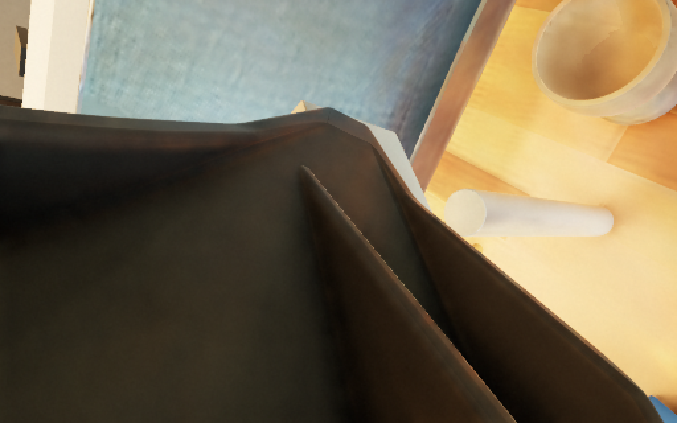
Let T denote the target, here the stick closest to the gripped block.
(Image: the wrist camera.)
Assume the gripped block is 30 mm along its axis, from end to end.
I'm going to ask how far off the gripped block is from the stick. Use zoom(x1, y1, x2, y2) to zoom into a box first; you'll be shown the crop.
zoom(300, 90, 540, 330)
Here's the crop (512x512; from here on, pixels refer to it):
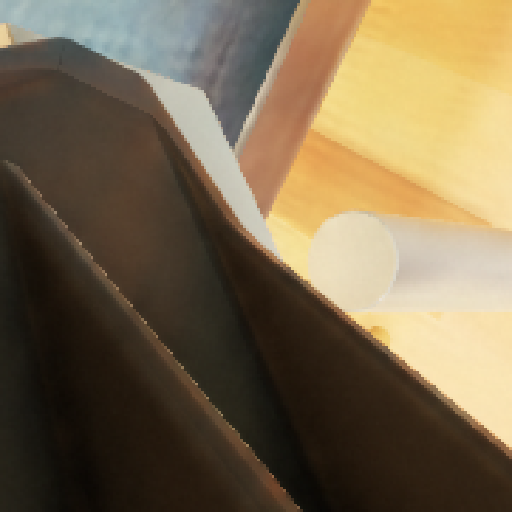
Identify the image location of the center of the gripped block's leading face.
[163, 249]
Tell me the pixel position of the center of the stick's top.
[349, 261]
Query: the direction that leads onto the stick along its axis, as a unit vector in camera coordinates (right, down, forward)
[0.75, 0.04, 0.66]
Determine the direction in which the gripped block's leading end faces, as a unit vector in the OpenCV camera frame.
[0.73, 0.10, 0.67]
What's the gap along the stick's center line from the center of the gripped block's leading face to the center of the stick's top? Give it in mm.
35.8 mm
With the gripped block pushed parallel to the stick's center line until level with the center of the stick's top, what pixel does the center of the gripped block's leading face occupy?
[332, 259]
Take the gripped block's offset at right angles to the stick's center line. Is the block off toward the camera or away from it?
away
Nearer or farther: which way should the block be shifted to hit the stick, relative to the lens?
Nearer
